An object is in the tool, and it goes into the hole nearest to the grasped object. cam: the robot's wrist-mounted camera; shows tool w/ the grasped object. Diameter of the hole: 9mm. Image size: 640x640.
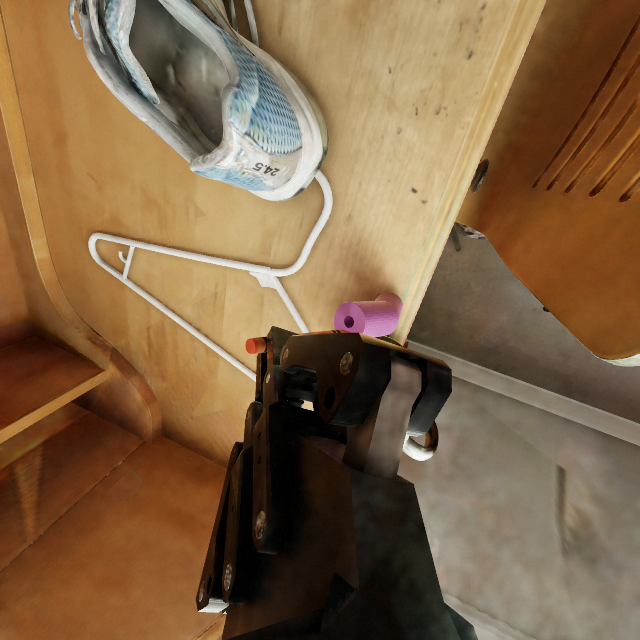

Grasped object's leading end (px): (350, 334)
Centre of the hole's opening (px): (348, 321)
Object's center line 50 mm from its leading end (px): (303, 339)
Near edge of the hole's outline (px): (353, 321)
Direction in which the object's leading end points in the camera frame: [0.64, -0.03, 0.77]
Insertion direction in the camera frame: [0.67, -0.06, 0.74]
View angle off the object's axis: 35°
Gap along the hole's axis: 3.6 mm
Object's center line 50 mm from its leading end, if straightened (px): (300, 341)
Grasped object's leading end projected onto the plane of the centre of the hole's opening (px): (353, 333)
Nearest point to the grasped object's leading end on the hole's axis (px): (345, 322)
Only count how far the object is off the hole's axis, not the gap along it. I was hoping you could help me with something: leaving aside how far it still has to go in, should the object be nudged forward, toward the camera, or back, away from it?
back
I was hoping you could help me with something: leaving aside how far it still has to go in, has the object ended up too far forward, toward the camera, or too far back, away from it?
forward
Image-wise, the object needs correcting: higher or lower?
Higher
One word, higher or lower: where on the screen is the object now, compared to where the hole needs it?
lower
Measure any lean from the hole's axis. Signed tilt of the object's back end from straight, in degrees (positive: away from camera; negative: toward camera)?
-2°
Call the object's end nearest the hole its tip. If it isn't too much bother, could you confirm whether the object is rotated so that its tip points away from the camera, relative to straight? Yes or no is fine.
Yes
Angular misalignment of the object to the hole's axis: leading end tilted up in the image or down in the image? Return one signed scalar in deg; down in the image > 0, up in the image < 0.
1
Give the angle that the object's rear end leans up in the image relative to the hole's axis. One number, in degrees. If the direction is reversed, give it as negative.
1
